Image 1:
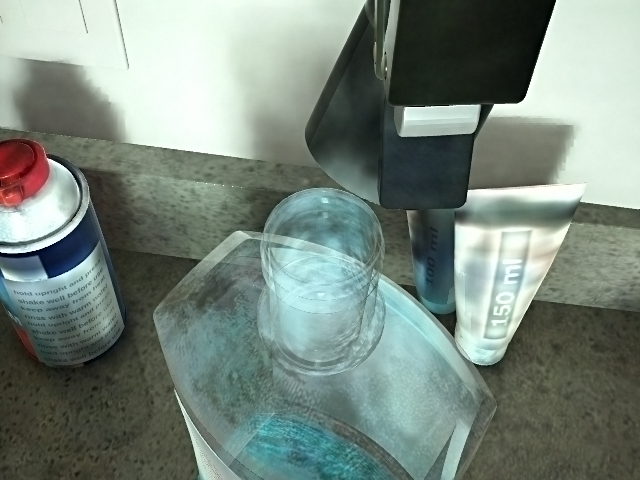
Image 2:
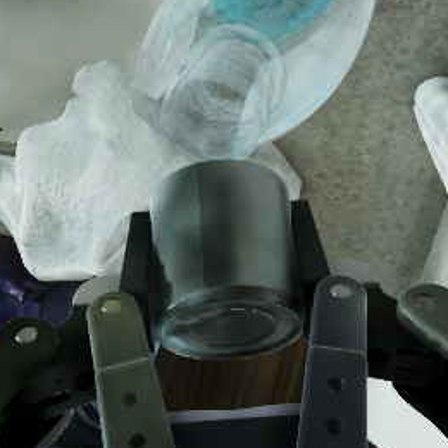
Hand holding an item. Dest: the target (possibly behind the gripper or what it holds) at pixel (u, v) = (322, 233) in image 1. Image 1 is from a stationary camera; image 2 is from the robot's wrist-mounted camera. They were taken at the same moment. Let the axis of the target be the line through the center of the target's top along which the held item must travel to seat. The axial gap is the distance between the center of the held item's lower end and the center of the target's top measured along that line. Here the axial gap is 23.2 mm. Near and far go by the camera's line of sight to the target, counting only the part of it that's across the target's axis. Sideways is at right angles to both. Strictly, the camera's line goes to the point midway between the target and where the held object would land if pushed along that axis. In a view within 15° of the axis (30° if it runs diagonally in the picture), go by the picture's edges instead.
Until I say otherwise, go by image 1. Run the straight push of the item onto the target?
Not yet. Swing the item's back end 20° left and 16° towards the camera, pivoting on its leading end. Shift the item 14.3 mm left and 8.6 mm towards the camera. Then guide it straight on.
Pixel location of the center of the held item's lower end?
(377, 159)
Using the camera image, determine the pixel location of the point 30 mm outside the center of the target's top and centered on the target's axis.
(322, 164)
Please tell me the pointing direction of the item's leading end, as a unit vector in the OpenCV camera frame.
[-0.36, 0.73, 0.58]
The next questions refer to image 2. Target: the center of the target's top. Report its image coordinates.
(209, 124)
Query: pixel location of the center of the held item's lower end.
(219, 201)
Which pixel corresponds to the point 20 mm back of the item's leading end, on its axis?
(224, 258)
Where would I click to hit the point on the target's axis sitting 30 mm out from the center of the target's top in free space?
(187, 169)
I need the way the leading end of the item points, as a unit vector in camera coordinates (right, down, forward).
[-0.08, -0.74, 0.67]
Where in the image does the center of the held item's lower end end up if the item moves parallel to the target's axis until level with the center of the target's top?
(233, 163)
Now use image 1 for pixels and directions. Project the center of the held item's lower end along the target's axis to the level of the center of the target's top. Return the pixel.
(372, 212)
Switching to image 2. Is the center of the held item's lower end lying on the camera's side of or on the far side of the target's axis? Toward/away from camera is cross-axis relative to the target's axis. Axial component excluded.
far side
